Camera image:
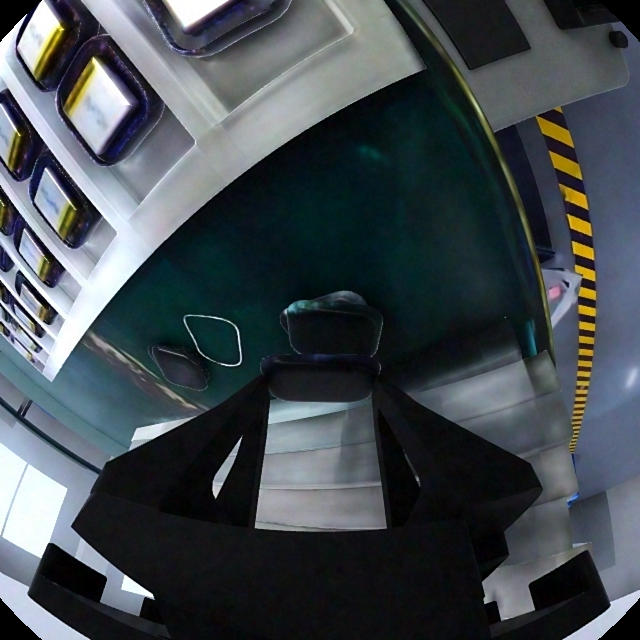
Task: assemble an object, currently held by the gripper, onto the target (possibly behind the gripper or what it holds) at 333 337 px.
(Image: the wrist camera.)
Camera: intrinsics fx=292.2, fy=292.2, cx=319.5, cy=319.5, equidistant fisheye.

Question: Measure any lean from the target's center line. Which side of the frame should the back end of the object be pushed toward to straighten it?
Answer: Left
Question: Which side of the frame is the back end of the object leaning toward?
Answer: Right
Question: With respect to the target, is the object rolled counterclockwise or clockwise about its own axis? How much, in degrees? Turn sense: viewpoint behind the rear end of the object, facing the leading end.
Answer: 0 deg
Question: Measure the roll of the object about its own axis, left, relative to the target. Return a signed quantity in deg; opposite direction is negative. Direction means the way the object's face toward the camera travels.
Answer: 0
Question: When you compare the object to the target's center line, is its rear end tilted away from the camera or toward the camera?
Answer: Away
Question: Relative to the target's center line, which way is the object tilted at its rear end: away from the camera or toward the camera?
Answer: Away
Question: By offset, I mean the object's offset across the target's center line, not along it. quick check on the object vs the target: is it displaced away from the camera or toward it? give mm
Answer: toward the camera, 6.1 mm
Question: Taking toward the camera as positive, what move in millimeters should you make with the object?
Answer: -6.1 mm
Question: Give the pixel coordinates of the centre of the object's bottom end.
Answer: (320, 379)
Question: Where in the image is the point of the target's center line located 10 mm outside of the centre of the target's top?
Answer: (330, 353)
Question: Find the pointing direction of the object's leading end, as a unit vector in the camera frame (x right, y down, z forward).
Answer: [0.03, -0.78, 0.62]
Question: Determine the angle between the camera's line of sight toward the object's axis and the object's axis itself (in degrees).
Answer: 63 deg
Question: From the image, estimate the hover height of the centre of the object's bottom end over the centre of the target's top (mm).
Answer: 29.2 mm
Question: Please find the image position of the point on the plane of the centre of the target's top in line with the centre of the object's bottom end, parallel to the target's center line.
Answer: (328, 328)
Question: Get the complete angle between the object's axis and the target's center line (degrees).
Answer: 10 deg
